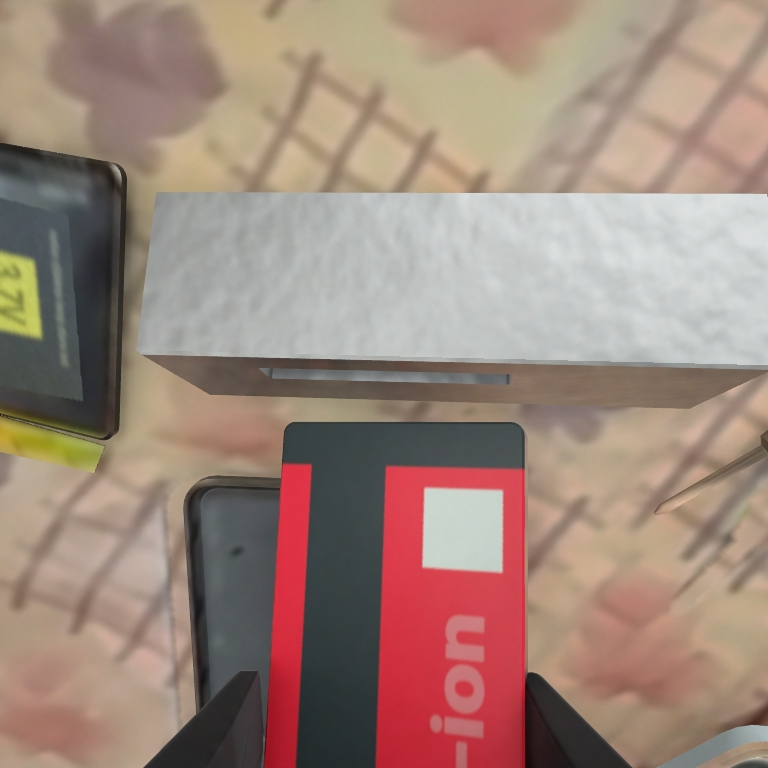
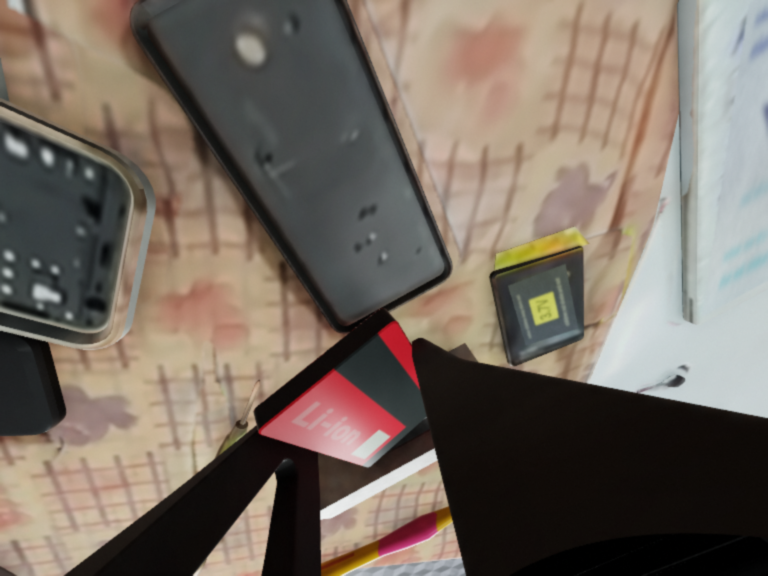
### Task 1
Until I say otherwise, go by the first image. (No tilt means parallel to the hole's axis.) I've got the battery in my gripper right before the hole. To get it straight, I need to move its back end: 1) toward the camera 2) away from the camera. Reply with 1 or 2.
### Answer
1

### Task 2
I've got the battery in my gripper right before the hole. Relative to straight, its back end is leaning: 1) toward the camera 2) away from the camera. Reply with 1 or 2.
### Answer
2

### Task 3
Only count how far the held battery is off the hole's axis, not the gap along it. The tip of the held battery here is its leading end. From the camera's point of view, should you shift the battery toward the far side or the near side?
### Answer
The far side

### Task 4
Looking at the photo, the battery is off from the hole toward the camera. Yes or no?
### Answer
Yes

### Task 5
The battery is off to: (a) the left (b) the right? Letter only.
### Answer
b

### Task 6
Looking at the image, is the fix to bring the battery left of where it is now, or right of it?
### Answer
The fix is to bring it left.

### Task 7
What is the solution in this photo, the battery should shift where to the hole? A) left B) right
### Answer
A
